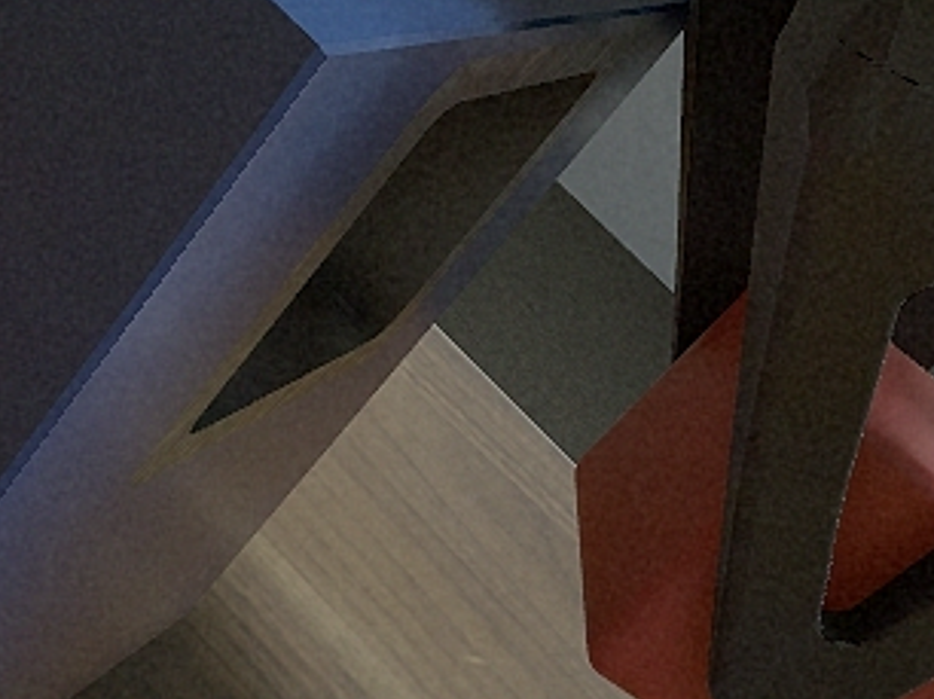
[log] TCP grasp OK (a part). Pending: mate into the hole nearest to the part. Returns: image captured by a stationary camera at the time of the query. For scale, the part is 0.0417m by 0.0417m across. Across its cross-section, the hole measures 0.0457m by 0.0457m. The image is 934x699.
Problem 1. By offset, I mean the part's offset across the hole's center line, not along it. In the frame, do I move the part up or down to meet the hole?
down
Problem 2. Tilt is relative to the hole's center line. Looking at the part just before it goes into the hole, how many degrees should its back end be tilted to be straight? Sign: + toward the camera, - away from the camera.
+24°
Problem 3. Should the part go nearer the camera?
Yes
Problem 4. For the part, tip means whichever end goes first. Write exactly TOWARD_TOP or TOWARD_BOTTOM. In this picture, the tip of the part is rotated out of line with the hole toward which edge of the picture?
TOWARD_BOTTOM
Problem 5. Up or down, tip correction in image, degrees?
Up 8°
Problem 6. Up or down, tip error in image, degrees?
Down 8°
